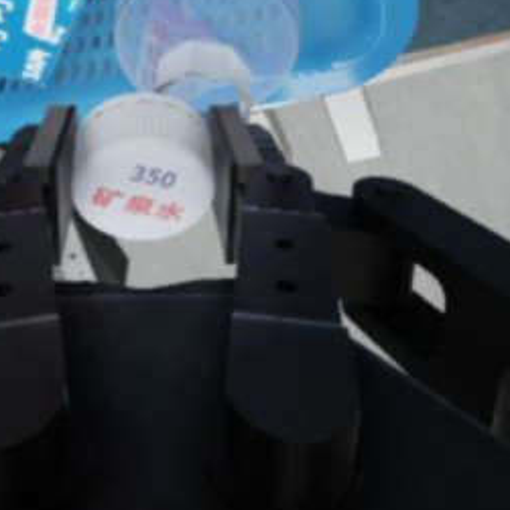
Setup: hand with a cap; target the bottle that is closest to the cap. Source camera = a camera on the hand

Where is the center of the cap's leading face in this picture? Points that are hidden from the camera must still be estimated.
[143, 144]
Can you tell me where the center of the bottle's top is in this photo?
[200, 111]
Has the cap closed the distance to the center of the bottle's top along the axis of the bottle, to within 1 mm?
no
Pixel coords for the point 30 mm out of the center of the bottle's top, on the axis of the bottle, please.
[195, 201]
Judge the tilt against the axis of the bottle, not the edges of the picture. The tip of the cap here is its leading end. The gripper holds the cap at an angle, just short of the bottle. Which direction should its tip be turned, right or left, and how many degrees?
Right, 7.1 degrees
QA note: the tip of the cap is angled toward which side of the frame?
Left
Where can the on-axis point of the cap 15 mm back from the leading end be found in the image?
[143, 189]
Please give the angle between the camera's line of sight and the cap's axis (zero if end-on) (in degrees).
43.1°
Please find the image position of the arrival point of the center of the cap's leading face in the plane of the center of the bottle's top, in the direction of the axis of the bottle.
[148, 108]
